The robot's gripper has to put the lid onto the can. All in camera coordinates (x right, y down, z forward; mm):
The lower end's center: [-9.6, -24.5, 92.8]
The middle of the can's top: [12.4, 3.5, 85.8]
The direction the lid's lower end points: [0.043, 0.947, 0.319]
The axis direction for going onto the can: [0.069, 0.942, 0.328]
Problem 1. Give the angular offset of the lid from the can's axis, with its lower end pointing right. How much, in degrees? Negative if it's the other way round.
-1
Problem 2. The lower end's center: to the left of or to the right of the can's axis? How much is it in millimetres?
left, 20.3 mm
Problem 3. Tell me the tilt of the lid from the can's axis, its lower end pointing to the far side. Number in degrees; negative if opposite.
-1
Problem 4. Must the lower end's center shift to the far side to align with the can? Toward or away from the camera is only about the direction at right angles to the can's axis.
no
